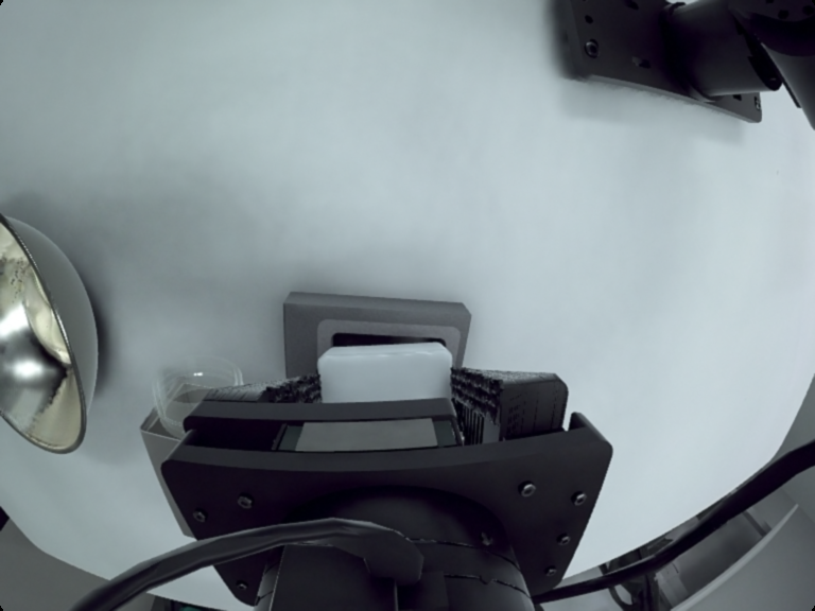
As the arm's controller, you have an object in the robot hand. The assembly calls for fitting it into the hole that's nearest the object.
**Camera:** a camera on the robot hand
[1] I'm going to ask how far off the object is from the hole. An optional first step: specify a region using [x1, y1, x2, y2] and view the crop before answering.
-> [260, 280, 490, 510]
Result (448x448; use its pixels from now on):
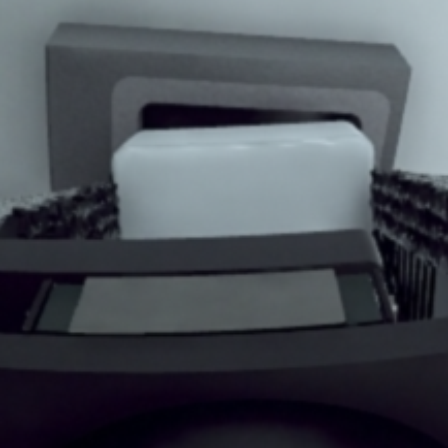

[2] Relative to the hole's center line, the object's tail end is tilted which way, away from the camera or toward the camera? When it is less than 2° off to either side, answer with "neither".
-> Toward

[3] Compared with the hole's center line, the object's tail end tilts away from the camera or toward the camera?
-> Toward
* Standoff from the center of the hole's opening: 14.5 mm

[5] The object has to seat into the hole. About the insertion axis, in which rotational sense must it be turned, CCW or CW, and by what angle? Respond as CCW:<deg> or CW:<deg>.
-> CW:7

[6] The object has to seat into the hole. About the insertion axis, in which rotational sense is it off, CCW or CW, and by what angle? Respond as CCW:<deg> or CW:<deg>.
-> CCW:7
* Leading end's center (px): (249, 237)
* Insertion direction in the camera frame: [-0.11, -0.34, 0.93]
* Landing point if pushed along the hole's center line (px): (246, 207)

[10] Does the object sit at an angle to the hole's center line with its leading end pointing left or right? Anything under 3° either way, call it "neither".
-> neither

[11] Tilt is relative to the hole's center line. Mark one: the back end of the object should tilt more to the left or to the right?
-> right
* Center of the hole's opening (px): (243, 204)
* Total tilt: 19°
